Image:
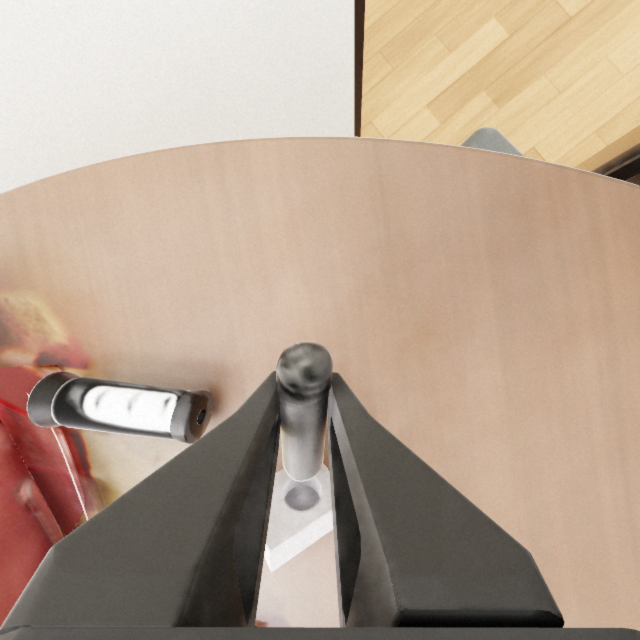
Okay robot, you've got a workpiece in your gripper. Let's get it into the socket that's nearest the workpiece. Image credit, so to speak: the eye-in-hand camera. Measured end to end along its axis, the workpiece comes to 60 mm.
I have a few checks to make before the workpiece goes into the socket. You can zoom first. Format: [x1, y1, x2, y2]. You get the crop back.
[150, 340, 370, 560]
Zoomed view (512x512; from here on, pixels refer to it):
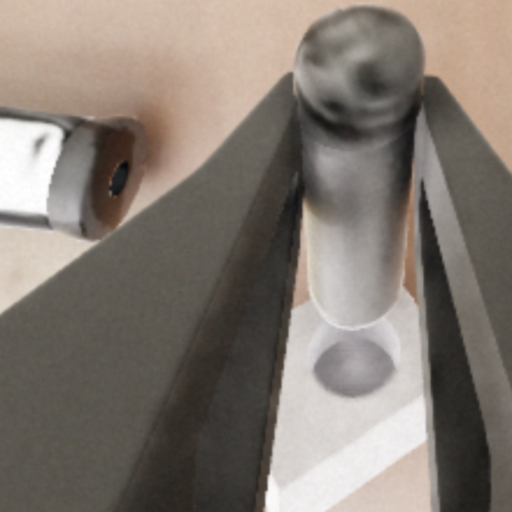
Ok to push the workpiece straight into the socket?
Yes. It's lined up and straight, so guide it straight in.
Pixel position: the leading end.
x=354, y=293
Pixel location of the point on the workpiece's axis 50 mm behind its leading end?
x=355, y=91
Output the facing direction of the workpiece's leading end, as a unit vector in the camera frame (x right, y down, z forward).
[-0.03, 0.81, 0.58]
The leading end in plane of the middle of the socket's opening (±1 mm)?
No
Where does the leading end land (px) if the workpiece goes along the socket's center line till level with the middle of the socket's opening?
x=353, y=347
